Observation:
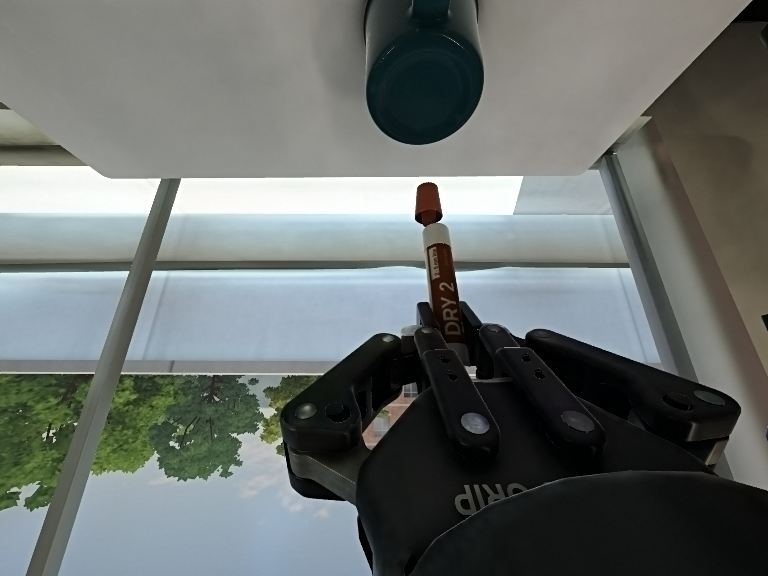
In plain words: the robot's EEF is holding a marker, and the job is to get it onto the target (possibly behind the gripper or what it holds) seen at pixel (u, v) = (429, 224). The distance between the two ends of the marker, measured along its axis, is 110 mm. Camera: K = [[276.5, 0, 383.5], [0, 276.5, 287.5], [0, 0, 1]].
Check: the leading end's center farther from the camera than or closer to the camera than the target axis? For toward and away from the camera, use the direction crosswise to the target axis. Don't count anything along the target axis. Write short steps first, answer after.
Leading end at (435,231), target at (429,224)
Gap along the axis ≈ 4.7 mm
Pushed straight on, it lands at (434,225)
Its miss has a component of 1.6 px farther from the camera
Scale that way ≈ 0.79 px/mm
Offset = 1.6 / 0.79 = 2.0 mm
Answer: Farther

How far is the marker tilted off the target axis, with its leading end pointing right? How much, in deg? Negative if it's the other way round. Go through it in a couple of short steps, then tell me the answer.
Leading end at (435,231)
50 mm back along its center line: (444,297)
If it were straight, that would be at (439,303)
The difference has a component of 4.5 px right
At about 1.72 px/mm, that's 4.5 / 1.72 = 2.6 mm
Its back end leans asin(2.6 / 50) = 3° that way, so its leading end points left
Answer: -3

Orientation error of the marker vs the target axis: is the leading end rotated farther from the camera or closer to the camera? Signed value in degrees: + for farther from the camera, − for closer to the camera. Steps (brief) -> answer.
Leading end at (435,231)
50 mm back along its center line: (444,297)
If it were straight, that would be at (439,303)
The difference has a component of 4.3 px closer to the camera
At about 0.47 px/mm, that's 4.3 / 0.47 = 9.1 mm
Its back end leans asin(9.1 / 50) = 10° that way, so its leading end points farther from the camera
Answer: 10
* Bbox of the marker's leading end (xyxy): [421, 222, 448, 240]
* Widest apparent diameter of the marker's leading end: 27 px
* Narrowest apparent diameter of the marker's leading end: 17 px
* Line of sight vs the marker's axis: 49°
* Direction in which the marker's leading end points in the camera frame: [-0.01, -0.87, 0.50]
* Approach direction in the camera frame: [0.00, -0.95, 0.32]
